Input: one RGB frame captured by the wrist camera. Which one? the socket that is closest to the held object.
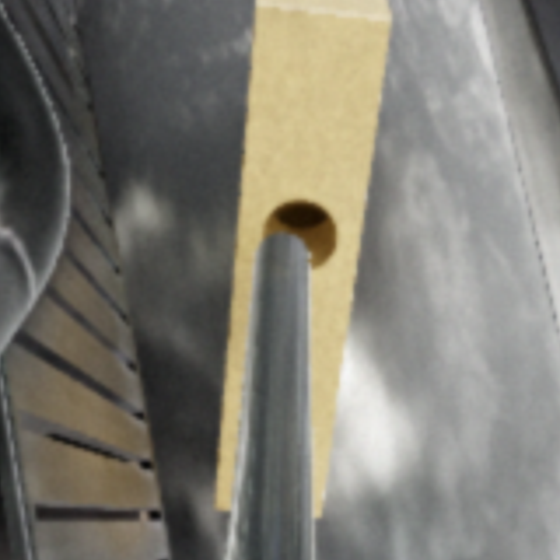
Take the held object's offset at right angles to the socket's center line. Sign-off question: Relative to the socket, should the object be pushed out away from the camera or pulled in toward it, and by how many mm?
In toward the camera, 3 mm
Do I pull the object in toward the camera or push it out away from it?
Pull it in toward the camera, 3 mm.
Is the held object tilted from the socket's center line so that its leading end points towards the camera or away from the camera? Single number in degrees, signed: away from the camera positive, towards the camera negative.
-1
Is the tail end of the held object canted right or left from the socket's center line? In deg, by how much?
1° right
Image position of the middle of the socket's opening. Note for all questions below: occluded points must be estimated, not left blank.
(299, 236)
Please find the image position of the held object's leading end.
(282, 258)
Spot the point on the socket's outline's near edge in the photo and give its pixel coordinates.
(302, 200)
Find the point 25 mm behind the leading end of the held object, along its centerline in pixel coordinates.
(279, 315)
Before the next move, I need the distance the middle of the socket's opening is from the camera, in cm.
21.5 cm
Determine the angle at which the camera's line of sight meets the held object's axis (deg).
22
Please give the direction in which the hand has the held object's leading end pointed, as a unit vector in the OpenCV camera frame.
[-0.01, -0.53, 0.85]
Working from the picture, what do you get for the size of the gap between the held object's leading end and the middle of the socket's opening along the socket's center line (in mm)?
3
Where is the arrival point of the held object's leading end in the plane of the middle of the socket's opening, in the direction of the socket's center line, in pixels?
(282, 252)
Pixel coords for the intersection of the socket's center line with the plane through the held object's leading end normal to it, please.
(299, 242)
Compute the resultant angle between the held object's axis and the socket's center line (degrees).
1
